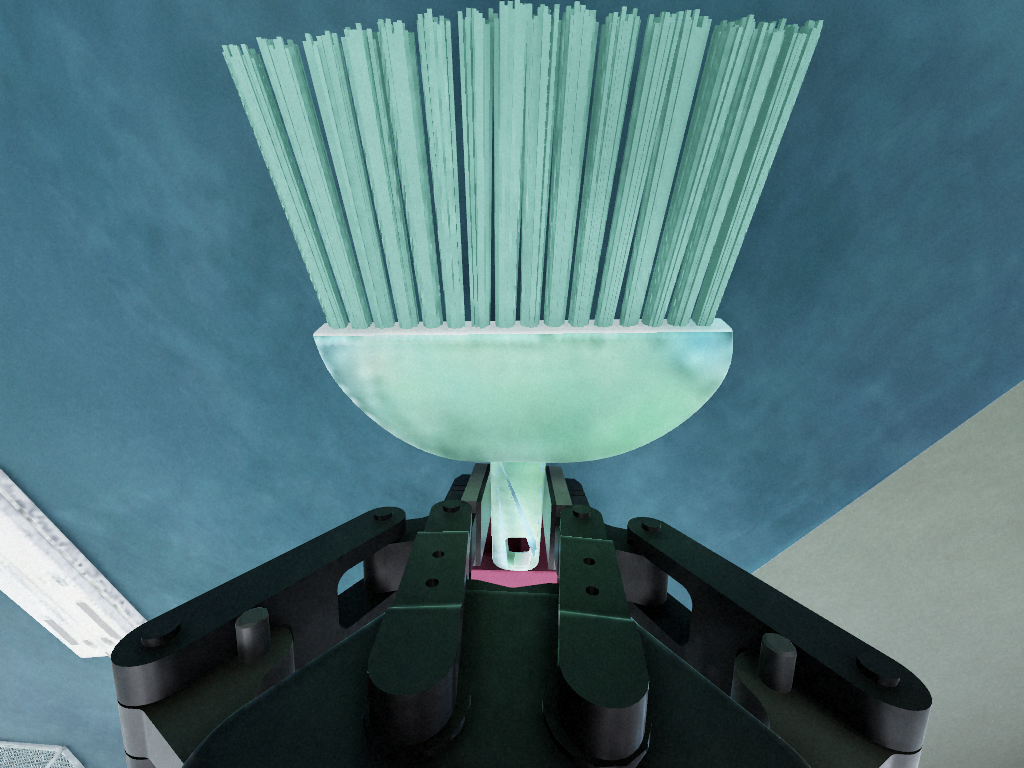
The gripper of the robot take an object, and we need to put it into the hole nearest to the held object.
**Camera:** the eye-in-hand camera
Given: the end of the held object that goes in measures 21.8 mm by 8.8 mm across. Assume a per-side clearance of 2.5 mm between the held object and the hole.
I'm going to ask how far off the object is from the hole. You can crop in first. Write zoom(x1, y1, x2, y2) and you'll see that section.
zoom(340, 350, 610, 620)
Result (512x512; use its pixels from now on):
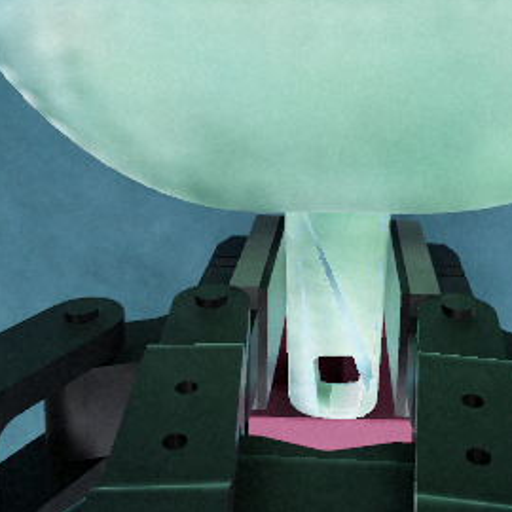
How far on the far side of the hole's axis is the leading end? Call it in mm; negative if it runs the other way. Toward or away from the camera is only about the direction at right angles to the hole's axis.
-11.9
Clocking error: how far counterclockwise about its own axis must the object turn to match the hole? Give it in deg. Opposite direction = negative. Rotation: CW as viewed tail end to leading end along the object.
+1
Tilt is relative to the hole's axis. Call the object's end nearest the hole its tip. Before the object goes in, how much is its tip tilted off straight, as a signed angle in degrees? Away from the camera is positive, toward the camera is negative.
+8°
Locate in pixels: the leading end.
(334, 404)
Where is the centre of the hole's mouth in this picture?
(294, 368)
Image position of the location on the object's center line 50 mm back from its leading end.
(338, 274)
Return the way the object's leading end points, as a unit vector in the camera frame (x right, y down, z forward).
[-0.01, 0.83, 0.55]
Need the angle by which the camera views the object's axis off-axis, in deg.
31°
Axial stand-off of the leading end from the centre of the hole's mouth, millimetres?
1.0 mm
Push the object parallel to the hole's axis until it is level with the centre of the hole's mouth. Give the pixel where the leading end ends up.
(333, 407)
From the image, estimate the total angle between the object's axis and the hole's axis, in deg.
8°
